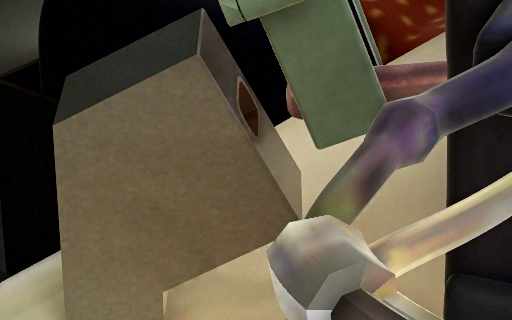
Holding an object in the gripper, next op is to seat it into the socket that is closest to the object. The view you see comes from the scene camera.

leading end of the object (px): (286, 97)
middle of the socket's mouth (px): (248, 108)
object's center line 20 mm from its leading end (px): (355, 91)
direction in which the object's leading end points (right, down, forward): [-1.00, 0.09, 0.03]
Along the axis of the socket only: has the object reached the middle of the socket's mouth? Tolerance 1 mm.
no
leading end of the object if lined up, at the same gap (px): (282, 92)
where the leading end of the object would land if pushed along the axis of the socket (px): (252, 114)
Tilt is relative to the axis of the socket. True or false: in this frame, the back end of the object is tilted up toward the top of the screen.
False
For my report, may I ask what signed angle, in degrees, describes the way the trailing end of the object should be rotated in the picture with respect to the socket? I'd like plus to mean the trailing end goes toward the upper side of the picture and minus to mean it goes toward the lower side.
+20.4°
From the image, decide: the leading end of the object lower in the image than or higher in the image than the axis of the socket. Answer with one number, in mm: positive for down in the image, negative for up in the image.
1.9
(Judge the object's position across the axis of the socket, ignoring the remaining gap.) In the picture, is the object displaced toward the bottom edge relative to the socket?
Yes
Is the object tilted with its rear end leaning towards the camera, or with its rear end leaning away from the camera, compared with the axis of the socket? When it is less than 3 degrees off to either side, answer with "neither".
away
